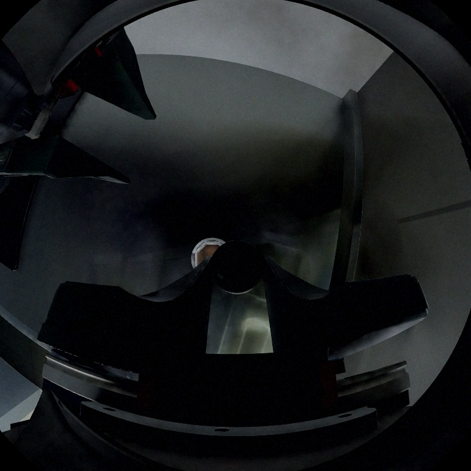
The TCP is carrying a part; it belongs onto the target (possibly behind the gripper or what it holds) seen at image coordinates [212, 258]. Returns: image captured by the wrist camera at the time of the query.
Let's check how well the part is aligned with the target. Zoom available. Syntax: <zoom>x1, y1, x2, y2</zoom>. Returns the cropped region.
<zoom>160, 190, 300, 330</zoom>
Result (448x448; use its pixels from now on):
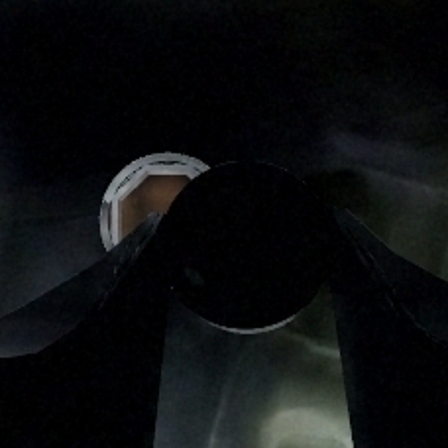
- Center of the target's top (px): [168, 219]
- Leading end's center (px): [248, 255]
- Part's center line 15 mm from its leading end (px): [246, 245]
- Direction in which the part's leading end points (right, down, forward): [0.04, 0.31, 0.95]
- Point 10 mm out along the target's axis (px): [168, 219]
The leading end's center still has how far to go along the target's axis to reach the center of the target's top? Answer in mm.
Hard to tell from nearly end-on: about 8 to 27 mm. A look from the side would settle it.
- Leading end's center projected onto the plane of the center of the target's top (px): [239, 252]
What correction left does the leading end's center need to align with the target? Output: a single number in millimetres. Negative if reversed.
18.6
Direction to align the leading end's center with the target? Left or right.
Left
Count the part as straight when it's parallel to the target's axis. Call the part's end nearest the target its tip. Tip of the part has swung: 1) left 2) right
2
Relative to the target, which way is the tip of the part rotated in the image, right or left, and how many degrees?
Right, 9 degrees
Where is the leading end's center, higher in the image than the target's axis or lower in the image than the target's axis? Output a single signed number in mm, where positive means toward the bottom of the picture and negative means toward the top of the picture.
8.4
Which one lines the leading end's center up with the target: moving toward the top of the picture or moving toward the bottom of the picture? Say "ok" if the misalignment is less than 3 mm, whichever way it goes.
Up
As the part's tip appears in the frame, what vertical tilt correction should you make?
Tip tilted up
